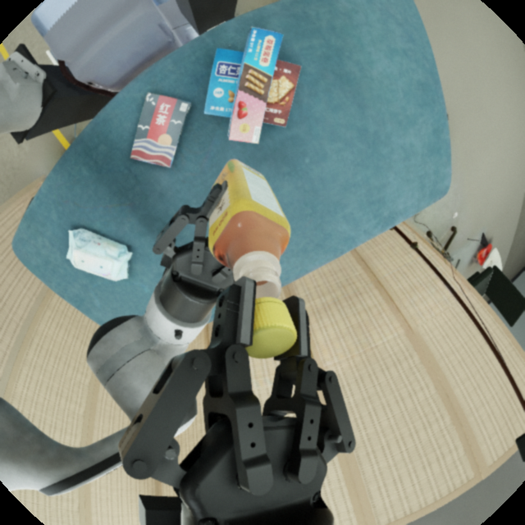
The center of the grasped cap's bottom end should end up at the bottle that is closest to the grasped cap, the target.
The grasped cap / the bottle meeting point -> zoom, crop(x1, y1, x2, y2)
crop(200, 240, 320, 360)
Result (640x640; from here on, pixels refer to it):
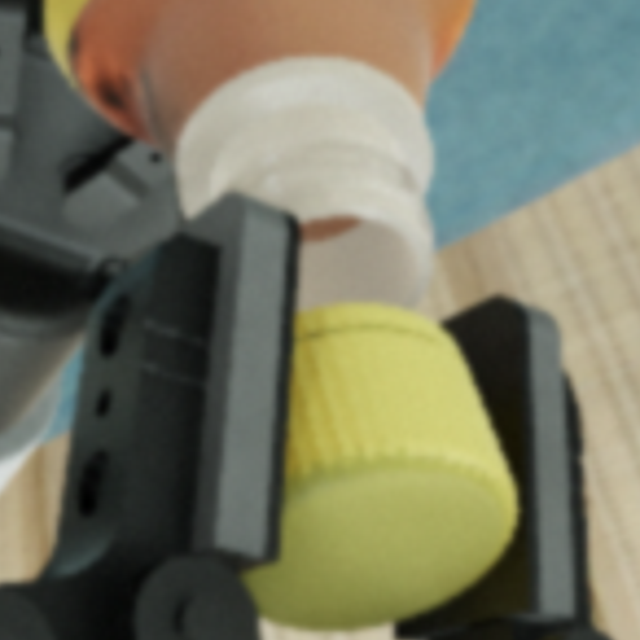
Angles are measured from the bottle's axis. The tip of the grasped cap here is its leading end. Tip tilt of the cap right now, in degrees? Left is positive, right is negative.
+4°
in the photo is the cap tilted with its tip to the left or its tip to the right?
left
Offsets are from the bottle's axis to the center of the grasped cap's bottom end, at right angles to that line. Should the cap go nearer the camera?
Yes
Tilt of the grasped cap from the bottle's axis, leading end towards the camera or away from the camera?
Away
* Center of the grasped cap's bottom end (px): [329, 402]
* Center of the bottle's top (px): [330, 282]
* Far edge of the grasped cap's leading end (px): [349, 484]
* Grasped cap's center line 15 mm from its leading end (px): [361, 507]
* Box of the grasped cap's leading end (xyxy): [189, 298, 463, 491]
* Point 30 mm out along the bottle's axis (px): [378, 491]
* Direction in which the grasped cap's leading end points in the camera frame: [-0.22, -0.56, 0.80]
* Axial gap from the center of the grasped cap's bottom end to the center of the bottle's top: 16.4 mm
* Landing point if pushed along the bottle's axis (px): [306, 294]
